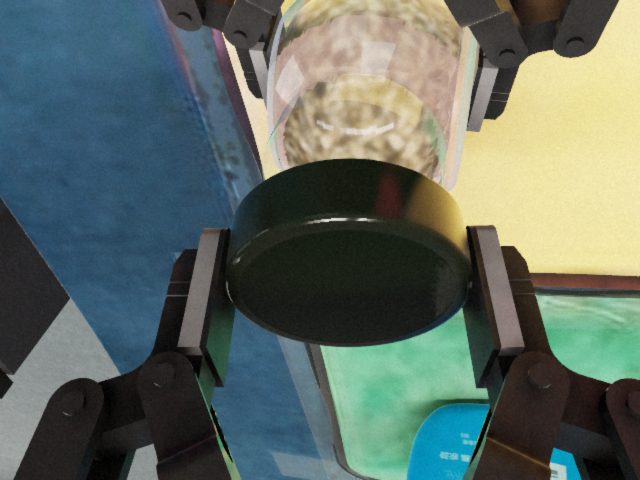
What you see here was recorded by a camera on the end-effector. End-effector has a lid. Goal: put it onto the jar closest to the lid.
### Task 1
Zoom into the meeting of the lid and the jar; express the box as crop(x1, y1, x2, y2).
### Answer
crop(170, 80, 510, 420)
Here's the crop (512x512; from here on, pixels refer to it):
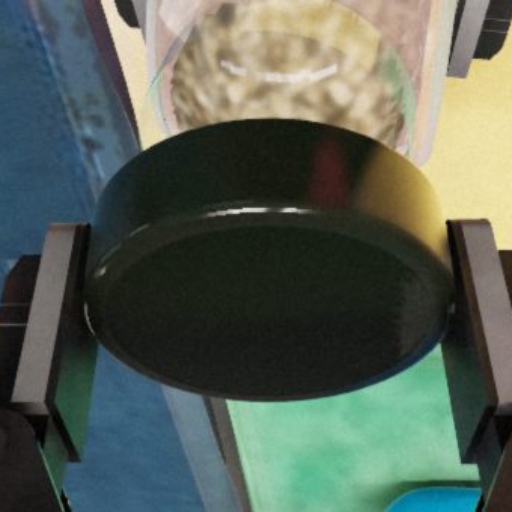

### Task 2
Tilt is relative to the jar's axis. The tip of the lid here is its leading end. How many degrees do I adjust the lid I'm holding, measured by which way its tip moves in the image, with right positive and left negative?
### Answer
12°

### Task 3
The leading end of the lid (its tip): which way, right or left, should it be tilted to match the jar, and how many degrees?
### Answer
Right, 12°

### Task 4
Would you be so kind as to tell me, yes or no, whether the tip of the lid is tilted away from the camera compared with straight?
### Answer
No

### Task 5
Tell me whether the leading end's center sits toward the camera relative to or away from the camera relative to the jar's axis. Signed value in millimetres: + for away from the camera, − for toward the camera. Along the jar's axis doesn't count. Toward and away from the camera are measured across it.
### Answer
-3.1

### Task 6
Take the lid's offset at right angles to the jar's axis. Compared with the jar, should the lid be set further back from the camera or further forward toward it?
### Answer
Further back

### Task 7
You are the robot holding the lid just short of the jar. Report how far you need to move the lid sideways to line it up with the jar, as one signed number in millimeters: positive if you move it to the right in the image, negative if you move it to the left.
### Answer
-3.8 mm

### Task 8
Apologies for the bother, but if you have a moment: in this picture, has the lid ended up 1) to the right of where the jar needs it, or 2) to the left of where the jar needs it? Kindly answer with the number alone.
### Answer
1
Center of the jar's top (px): [278, 127]
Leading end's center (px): [266, 240]
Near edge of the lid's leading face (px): [309, 118]
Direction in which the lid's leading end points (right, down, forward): [0.03, -0.80, 0.60]
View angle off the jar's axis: 35°
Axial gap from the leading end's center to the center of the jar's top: 40.6 mm
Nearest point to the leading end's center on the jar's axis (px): [244, 246]
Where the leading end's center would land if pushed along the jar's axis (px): [298, 120]
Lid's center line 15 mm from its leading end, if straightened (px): [251, 297]
